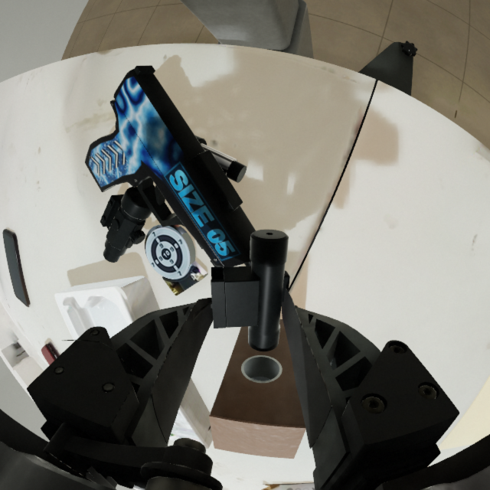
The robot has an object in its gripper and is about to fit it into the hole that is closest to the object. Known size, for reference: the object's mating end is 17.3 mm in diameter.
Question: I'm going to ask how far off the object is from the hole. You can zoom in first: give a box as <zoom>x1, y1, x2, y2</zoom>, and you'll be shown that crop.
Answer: <zoom>200, 250, 370, 420</zoom>
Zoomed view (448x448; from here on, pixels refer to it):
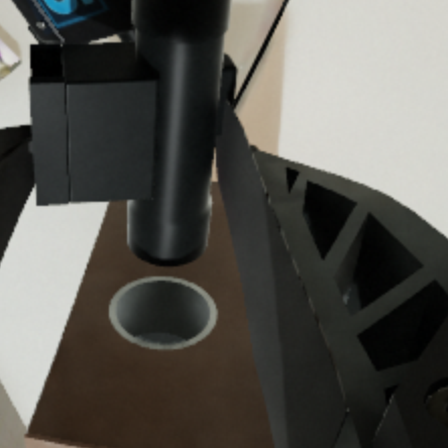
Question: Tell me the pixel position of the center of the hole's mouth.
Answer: (163, 311)
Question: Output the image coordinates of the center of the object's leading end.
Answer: (167, 242)
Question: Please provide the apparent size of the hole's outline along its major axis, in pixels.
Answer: 94 px
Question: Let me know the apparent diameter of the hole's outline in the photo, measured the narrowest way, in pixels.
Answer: 63 px
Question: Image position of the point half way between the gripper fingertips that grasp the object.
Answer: (131, 124)
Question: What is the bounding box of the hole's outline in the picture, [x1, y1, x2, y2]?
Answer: [115, 280, 209, 344]
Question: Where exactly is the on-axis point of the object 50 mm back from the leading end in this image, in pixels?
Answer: (180, 31)
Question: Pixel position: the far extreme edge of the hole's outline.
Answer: (165, 280)
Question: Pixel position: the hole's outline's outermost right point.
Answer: (210, 313)
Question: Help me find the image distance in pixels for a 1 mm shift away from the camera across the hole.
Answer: 3.0
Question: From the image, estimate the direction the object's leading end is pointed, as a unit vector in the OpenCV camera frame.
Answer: [-0.01, 0.94, 0.33]
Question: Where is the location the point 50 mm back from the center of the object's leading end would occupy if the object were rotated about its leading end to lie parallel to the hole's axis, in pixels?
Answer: (181, 25)
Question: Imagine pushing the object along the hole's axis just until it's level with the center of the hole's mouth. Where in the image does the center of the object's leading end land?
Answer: (162, 298)
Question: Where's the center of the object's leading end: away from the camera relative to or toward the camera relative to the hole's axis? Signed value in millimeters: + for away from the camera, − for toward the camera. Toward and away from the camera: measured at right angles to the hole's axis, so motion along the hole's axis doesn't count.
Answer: 4.3
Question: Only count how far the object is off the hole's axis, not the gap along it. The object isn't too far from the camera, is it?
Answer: Yes, it is.
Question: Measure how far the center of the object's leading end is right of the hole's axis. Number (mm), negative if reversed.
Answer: -0.3
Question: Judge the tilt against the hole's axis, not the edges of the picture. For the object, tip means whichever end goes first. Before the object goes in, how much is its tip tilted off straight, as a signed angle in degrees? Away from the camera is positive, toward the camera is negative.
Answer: +3.9°
